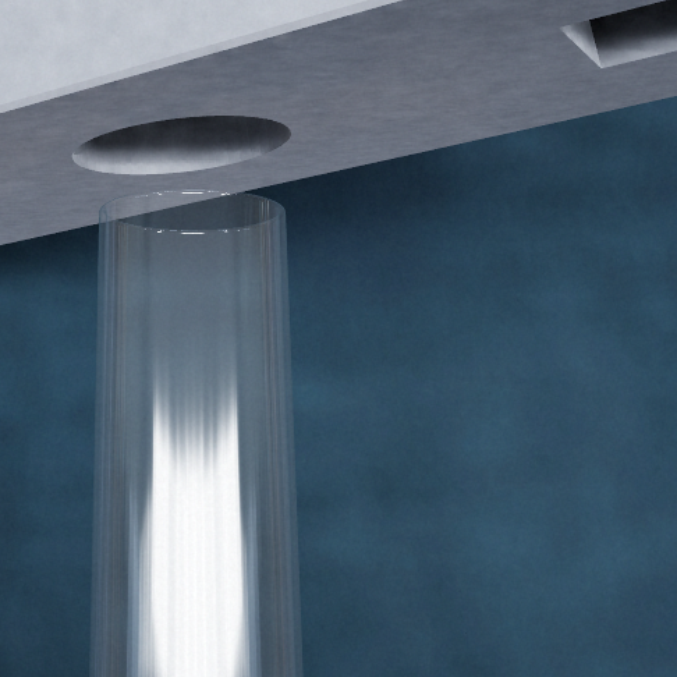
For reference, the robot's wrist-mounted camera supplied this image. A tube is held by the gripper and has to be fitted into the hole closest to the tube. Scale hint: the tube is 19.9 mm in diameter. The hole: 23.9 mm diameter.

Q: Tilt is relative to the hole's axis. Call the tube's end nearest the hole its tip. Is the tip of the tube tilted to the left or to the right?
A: The tip is tilted to the right.

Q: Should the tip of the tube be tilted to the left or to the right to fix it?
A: The tip should be tilted to the left.

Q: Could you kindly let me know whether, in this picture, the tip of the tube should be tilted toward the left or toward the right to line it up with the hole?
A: The tip should be tilted toward the left.

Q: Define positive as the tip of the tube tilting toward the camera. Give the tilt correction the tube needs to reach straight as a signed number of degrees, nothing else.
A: 2

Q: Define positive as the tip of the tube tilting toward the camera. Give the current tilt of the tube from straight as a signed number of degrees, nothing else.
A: -2

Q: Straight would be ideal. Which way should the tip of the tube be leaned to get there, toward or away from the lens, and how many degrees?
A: Toward the lens, 2°
